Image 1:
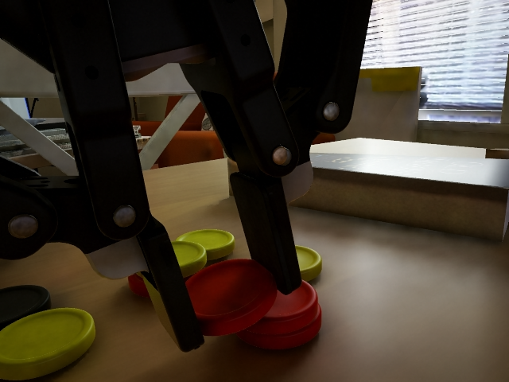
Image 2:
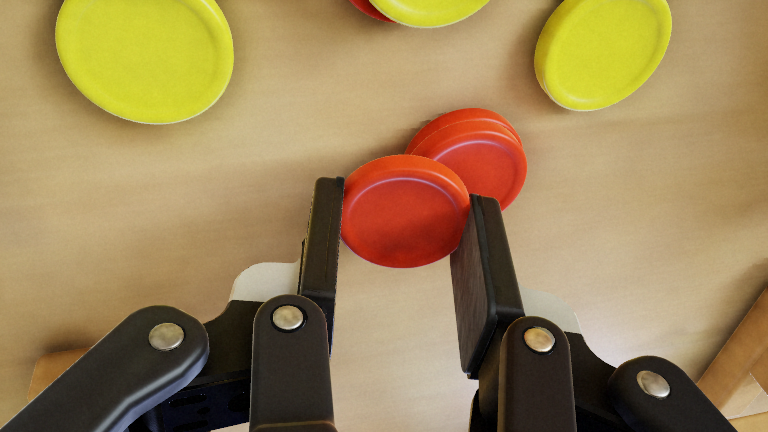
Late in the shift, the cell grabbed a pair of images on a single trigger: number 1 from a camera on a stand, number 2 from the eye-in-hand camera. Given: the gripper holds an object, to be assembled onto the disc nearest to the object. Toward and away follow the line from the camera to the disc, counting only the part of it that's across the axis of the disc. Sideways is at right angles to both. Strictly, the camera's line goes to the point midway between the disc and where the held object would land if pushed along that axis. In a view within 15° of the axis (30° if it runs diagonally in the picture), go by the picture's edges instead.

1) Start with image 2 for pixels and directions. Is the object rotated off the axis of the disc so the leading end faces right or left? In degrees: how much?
12° right
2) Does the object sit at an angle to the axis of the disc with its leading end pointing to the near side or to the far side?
far side
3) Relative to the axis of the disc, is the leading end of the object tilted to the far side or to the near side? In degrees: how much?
5° to the far side
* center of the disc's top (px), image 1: (271, 293)
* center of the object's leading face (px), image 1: (228, 300)
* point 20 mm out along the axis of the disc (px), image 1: (269, 239)
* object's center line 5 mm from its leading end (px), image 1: (224, 287)
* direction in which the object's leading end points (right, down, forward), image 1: [0.22, 0.90, 0.36]
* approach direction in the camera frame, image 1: [0.04, 0.97, 0.25]
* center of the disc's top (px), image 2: (467, 185)
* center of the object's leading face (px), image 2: (402, 207)
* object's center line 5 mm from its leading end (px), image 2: (402, 221)
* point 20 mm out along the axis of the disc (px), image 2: (496, 240)
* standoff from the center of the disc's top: 4 mm
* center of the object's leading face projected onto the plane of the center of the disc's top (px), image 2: (398, 196)
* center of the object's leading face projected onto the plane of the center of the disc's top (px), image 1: (229, 312)
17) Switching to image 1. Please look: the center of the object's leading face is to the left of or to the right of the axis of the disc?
left
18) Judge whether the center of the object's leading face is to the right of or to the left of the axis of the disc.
left
